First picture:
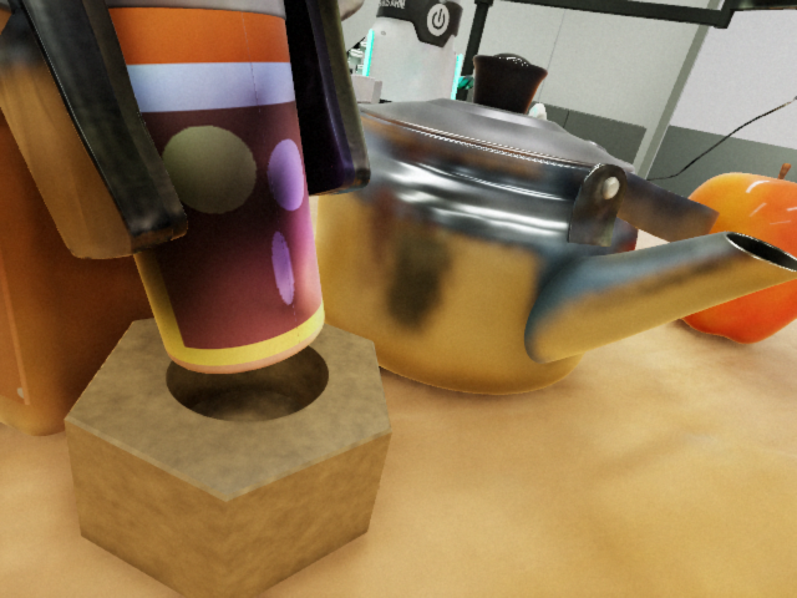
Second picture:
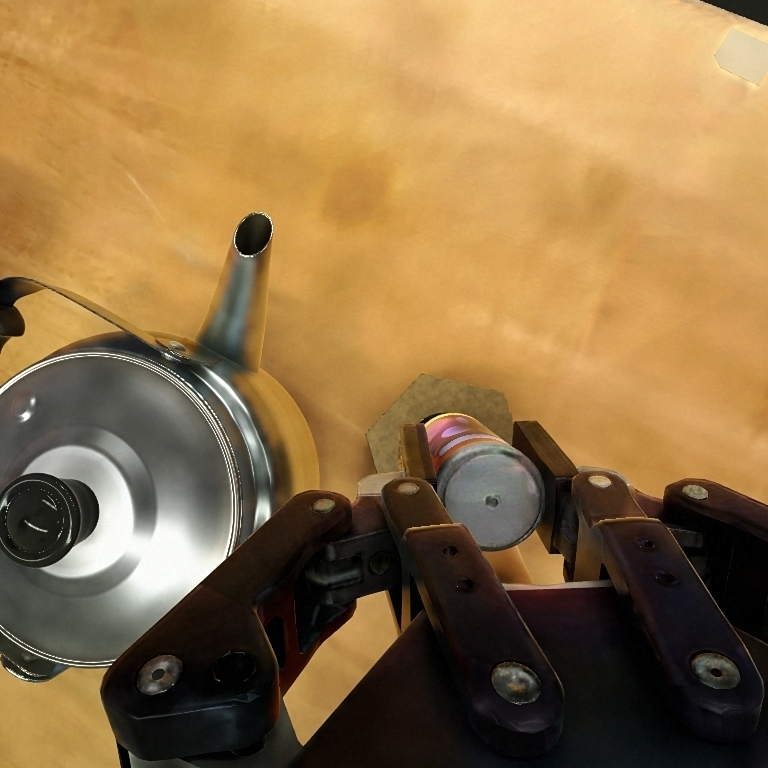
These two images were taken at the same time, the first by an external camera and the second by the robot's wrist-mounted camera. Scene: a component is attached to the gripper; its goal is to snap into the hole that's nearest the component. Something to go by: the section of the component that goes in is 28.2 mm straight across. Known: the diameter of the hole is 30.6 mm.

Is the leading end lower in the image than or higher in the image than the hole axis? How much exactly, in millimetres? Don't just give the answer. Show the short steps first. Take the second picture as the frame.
Leading end at (452, 451), hole at (445, 453)
Gap along the axis ≈ 10.1 mm
Pushed straight in, it lands at (452, 449)
Its miss has a component of 4.4 px up in the image
Scale that way ≈ 2.77 px/mm
Offset = 4.4 / 2.77 = 1.6 mm
So: 1.6 mm higher
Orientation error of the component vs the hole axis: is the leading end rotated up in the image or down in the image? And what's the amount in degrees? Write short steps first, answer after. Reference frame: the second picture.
Leading end at (452, 451)
50 mm back along its center line: (480, 496)
If it were straight, that would be at (451, 464)
The difference has a component of 32.1 px down in the image
At about 3.91 px/mm, that's 32.1 / 3.91 = 8.2 mm
Its back end leans asin(8.2 / 50) = 9° that way, so its leading end points up in the image
So: 9° up
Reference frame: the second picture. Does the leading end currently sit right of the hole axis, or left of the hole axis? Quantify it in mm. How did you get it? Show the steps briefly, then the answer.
Leading end at (452, 451), hole at (445, 453)
Gap along the axis ≈ 10.1 mm
Pushed straight in, it lands at (452, 449)
Its miss has a component of 7.0 px right
Scale that way ≈ 2.77 px/mm
Offset = 7.0 / 2.77 = 2.5 mm
So: 2.5 mm right
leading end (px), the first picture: (249, 334)
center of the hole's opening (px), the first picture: (252, 370)
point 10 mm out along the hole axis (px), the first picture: (255, 327)
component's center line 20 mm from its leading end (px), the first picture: (228, 230)
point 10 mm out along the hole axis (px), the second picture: (445, 455)
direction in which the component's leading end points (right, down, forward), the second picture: [-0.02, -0.11, 0.99]
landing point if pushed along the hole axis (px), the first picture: (246, 378)
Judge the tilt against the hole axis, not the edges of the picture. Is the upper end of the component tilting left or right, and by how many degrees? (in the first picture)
Left, 13 degrees
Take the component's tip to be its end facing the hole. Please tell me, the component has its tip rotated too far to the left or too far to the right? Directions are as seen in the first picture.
Too far to the right.
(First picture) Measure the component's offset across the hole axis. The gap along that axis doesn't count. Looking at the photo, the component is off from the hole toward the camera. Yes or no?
Yes
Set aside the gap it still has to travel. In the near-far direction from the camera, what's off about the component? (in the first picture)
It's too near the camera.
